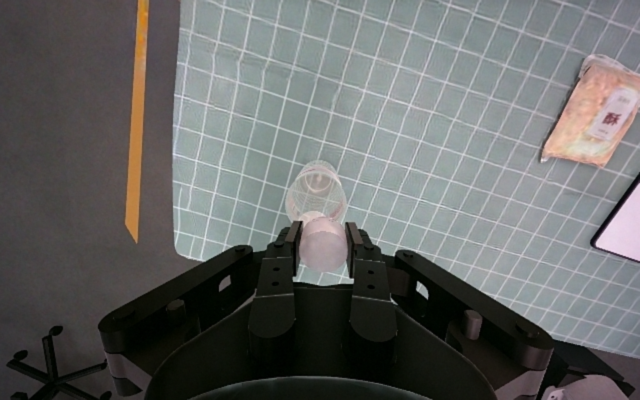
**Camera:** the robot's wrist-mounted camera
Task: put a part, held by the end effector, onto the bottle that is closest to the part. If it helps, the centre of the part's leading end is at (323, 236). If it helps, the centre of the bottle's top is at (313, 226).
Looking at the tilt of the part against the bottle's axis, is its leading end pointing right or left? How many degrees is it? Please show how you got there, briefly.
Leading end at (323, 236)
20 mm back along its center line: (323, 252)
If it were straight, that would be at (323, 249)
The difference has a component of 0.4 px left
At about 1.6 px/mm, that's 0.4 / 1.6 = 0.2 mm
Its tail end leans asin(0.2 / 20) = 1° that way, so its leading end points right
Answer: Right, 1°
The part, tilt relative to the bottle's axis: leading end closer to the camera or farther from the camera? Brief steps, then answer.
If it were straight, the part would be seen about 25° from end-on
It's seen about 29° from end-on
Its tail end leans 29 - 25 = 4° farther from the camera, so its leading end points closer to the camera
Answer: Closer
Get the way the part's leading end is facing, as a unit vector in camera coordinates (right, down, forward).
[0.03, -0.34, 0.94]
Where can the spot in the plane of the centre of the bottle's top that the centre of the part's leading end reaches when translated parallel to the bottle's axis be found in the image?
(323, 226)
